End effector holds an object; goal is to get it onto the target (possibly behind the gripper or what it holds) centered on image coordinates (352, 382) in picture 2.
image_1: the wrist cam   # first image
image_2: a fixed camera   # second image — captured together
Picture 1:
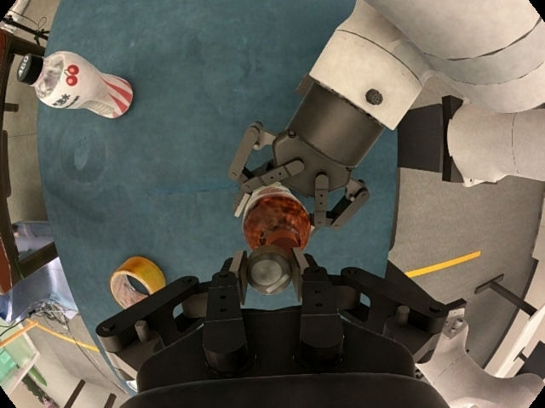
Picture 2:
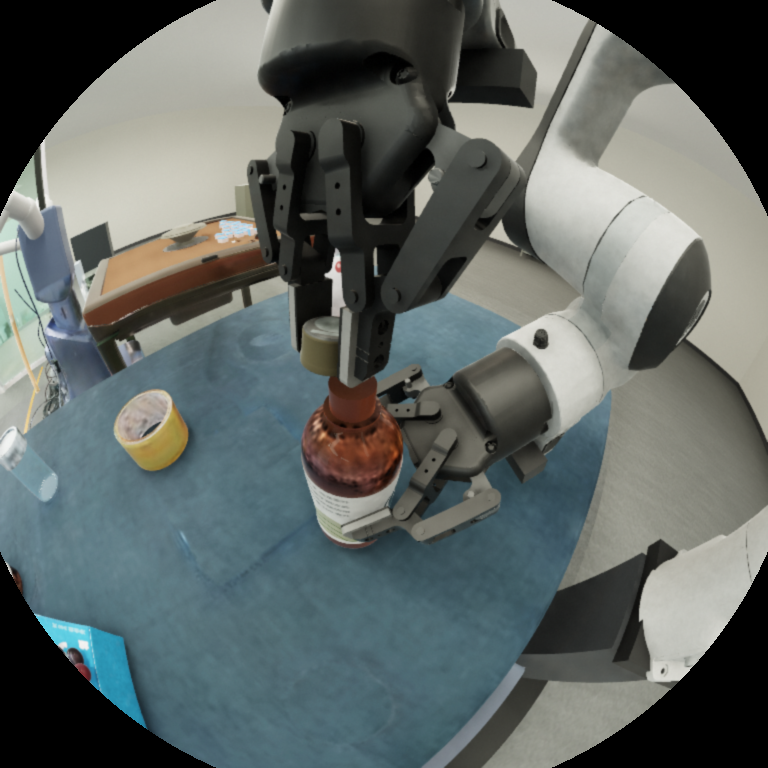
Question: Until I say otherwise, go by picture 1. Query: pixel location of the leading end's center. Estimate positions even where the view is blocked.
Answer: [268, 265]
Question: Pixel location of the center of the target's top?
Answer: [283, 252]
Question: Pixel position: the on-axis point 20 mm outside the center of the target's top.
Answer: [287, 265]
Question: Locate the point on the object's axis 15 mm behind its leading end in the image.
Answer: [269, 273]
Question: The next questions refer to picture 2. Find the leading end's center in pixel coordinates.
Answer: [331, 359]
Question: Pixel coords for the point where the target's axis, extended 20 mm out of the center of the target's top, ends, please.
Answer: [353, 350]
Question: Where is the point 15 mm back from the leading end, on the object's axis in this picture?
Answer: [333, 332]
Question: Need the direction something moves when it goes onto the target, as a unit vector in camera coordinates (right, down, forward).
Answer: [-0.09, 0.74, 0.67]
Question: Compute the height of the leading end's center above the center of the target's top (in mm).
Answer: 10 mm
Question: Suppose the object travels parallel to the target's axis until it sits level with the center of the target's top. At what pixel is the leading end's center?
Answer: [331, 375]
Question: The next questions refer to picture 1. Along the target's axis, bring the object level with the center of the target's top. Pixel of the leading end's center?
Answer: [268, 258]
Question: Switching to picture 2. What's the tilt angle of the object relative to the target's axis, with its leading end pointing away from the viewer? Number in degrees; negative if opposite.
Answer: -7
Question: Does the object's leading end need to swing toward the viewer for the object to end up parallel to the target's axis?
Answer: No
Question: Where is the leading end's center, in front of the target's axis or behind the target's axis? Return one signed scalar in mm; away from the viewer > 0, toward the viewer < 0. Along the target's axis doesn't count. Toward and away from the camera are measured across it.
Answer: 6
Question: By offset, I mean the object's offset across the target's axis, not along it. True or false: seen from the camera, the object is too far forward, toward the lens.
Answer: False
